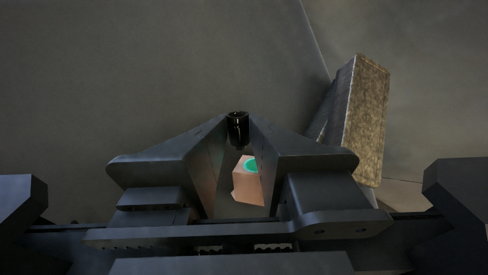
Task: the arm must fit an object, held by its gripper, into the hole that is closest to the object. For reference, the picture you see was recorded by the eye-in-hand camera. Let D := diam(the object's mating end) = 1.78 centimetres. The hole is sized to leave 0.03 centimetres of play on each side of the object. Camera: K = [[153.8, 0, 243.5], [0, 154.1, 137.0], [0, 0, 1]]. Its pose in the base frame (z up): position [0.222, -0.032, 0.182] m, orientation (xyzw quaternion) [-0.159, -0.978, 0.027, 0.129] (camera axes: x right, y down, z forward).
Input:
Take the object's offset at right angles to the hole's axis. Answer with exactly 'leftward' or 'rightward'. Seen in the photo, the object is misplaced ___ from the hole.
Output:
leftward
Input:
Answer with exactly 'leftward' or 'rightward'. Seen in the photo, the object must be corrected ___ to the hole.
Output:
rightward
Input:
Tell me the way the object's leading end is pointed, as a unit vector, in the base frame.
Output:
[0.11, 0.87, -0.48]
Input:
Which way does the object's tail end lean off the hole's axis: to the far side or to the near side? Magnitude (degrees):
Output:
Near side, 1°
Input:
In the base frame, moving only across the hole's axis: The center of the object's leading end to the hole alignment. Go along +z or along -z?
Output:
+z
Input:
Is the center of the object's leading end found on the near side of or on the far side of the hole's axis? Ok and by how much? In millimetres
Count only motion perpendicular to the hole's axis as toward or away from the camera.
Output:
Far side, 1.4 mm
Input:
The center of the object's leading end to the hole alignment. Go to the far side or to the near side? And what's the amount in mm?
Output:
Near side, 1.4 mm
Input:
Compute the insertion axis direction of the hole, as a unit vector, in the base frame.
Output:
[0.11, 0.88, -0.46]
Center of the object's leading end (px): x=240, y=147
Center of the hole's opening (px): x=255, y=164
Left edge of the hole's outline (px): x=245, y=165
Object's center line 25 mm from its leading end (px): x=238, y=119
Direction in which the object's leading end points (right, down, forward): [0.06, 0.90, 0.42]
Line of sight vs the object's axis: 61°
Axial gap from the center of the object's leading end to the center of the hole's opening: 16.8 mm
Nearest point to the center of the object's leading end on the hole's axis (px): x=255, y=147
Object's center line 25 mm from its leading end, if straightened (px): x=237, y=119
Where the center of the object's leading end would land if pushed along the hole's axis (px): x=241, y=164
